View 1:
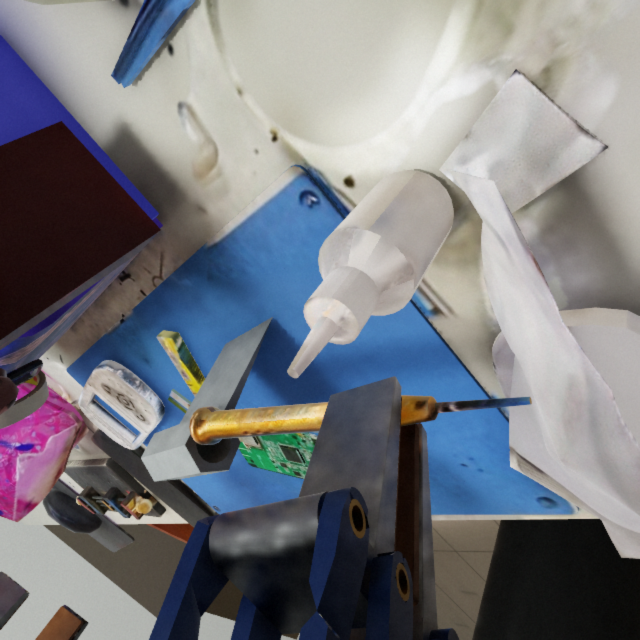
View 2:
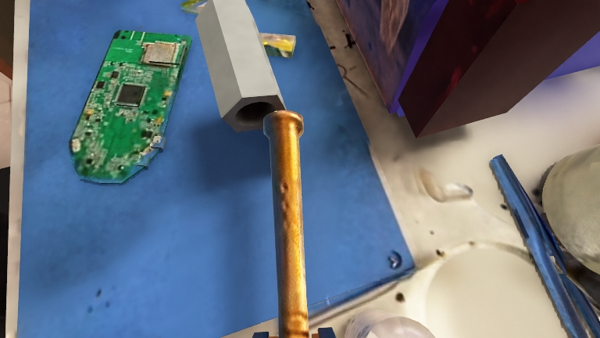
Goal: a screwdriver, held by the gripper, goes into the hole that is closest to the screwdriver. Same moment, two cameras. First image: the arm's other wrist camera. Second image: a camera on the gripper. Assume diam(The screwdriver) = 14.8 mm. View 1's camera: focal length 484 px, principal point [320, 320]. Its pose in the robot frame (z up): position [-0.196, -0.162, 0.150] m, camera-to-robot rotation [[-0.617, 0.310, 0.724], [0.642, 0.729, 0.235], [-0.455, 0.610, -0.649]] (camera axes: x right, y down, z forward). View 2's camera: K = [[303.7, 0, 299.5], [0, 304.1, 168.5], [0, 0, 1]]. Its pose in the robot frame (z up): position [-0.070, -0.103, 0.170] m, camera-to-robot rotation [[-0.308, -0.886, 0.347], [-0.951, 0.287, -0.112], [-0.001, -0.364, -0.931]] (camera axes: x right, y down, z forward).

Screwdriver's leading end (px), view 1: [202, 426]
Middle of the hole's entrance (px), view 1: [213, 443]
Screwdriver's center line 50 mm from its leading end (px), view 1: [297, 418]
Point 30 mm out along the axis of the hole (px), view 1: [250, 433]
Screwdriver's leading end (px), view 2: [283, 116]
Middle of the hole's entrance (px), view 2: [255, 114]
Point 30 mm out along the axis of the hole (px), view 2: [277, 186]
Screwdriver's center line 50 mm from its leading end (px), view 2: [289, 253]
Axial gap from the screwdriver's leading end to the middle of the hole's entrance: 3.9 mm
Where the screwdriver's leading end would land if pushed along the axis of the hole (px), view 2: [280, 108]
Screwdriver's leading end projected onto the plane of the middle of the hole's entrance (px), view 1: [197, 427]
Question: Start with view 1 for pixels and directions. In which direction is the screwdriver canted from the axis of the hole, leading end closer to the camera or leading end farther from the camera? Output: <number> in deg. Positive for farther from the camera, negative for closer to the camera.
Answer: -13
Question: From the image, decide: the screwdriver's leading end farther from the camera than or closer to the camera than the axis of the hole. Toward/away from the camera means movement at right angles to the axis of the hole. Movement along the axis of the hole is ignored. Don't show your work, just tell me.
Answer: Closer
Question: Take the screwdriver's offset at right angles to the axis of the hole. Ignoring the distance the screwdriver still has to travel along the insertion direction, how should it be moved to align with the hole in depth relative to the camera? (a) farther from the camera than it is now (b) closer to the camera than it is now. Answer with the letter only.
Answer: a
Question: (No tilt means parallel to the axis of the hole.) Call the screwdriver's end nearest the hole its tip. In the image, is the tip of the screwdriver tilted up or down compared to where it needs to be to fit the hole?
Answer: up
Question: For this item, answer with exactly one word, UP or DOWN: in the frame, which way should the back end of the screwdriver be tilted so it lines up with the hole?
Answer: UP
